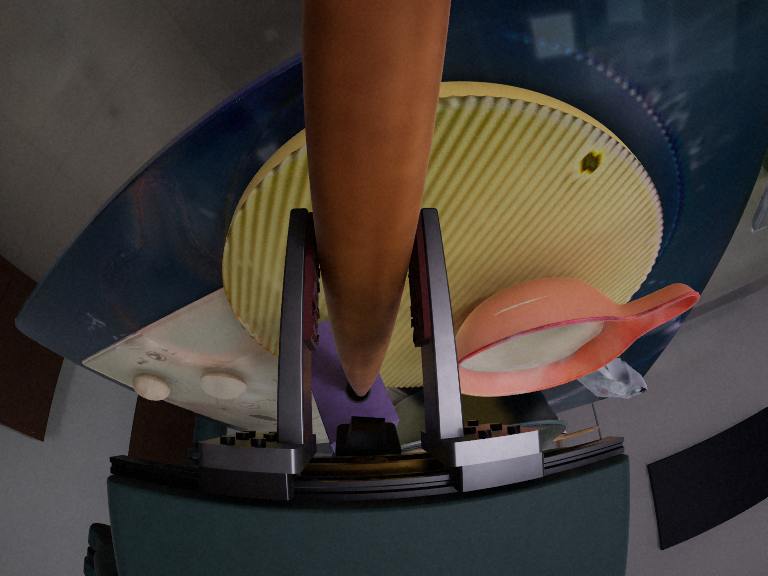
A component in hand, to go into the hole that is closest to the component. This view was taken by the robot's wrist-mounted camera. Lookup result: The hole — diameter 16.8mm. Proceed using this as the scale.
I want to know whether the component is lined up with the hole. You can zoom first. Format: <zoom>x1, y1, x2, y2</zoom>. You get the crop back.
<zoom>310, 340, 410, 440</zoom>
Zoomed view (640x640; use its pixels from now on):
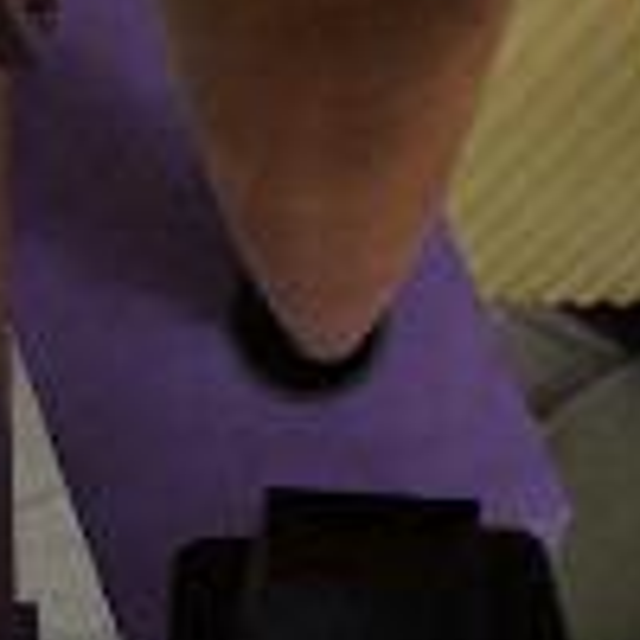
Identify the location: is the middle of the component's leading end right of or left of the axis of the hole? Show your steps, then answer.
Leading end at (326, 330), hole at (306, 325)
Gap along the axis ≈ 0.7 mm
Pushed straight in, it lands at (326, 332)
Its miss has a component of 19.7 px right
Scale that way ≈ 8.38 px/mm
Offset = 19.7 / 8.38 = 2.4 mm
Answer: Right
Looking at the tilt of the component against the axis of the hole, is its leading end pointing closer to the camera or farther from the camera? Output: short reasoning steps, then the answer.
If it were straight, the component would be seen about 18° from end-on
It's seen about 14° from end-on
Its rear end leans 18 - 14 = 4° closer to the camera, so its leading end points farther from the camera
Answer: Farther
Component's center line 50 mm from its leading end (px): (329, 208)
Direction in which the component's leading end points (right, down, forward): [-0.07, 0.51, 0.85]
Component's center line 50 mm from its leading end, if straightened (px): (325, 171)
